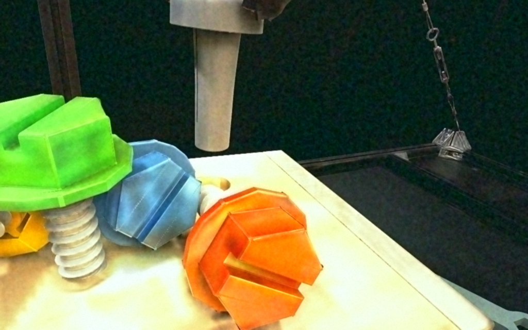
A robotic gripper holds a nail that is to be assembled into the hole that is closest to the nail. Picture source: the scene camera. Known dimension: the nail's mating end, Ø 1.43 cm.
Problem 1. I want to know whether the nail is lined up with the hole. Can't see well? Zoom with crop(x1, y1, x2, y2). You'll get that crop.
crop(80, 0, 350, 270)
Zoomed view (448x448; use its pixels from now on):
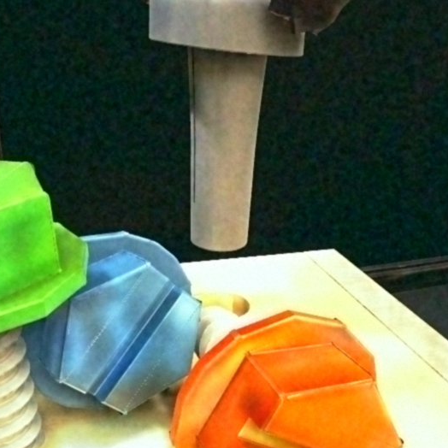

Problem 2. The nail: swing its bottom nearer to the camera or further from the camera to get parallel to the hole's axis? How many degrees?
0°

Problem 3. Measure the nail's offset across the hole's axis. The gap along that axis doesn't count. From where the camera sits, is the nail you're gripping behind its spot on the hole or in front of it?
In front

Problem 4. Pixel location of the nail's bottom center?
[219, 241]

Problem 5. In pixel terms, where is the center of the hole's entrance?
[221, 304]

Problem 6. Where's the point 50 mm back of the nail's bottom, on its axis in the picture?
[228, 23]

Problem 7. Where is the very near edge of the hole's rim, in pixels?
[220, 319]

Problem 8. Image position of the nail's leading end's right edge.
[247, 242]

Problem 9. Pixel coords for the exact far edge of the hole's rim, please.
[221, 291]

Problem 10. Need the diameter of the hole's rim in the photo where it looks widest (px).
57 px

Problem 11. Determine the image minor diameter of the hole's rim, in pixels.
28 px

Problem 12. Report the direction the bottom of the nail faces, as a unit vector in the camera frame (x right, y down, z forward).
[-0.11, 0.90, 0.42]

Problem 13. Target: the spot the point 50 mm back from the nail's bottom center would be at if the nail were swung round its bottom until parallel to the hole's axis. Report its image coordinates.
[229, 23]

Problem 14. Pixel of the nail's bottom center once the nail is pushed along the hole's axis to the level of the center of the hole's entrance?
[215, 308]

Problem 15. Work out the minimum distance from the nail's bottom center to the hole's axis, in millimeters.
2.3 mm
